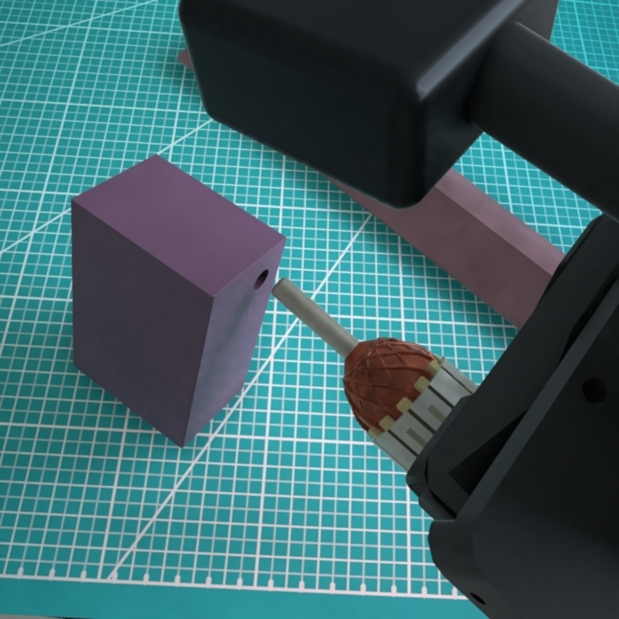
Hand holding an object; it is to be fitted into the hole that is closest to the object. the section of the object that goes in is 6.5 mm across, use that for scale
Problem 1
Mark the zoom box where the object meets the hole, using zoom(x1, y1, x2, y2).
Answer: zoom(230, 230, 370, 370)
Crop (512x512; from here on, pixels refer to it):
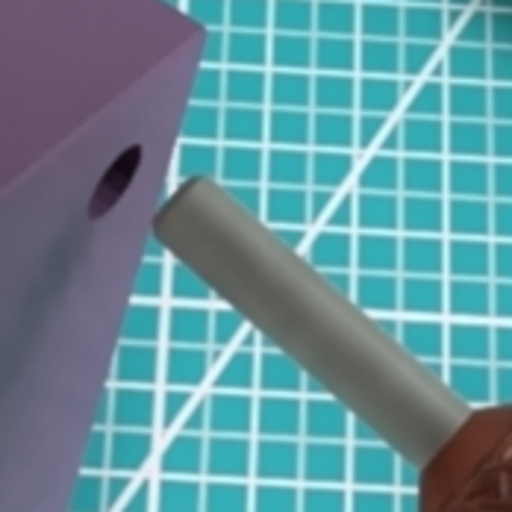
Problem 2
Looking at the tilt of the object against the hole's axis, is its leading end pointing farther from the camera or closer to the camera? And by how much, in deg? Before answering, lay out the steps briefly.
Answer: If it were straight, the object would be seen about 73° from end-on
It's seen about 83° from end-on
Its back end leans 83 - 73 = 10° farther from the camera, so its leading end points closer to the camera
Answer: Closer, 10 degrees
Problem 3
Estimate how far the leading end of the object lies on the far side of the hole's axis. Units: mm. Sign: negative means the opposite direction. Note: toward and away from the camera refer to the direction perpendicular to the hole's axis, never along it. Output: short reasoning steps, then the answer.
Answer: Leading end at (172, 198), hole at (114, 182)
Gap along the axis ≈ 5.6 mm
Pushed straight in, it lands at (115, 160)
Its miss has a component of 11.7 px closer to the camera
Scale that way ≈ 3.95 px/mm
Offset = 11.7 / 3.95 = 3.0 mm
Answer: -3.0
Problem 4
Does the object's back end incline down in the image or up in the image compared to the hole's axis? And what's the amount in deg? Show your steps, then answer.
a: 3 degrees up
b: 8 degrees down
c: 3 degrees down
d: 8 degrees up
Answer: Leading end at (172, 198)
20 mm back along its center line: (364, 368)
If it were straight, that would be at (381, 338)
The difference has a component of 34.4 px down in the image
At about 12.97 px/mm, that's 34.4 / 12.97 = 2.7 mm
Its back end leans asin(2.7 / 20) = 8° that way, so its leading end points up in the image
Answer: b
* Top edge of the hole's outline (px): (140, 144)
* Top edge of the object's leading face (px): (200, 167)
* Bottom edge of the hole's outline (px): (89, 220)
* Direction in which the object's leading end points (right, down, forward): [-0.75, -0.66, 0.05]
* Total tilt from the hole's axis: 13 degrees
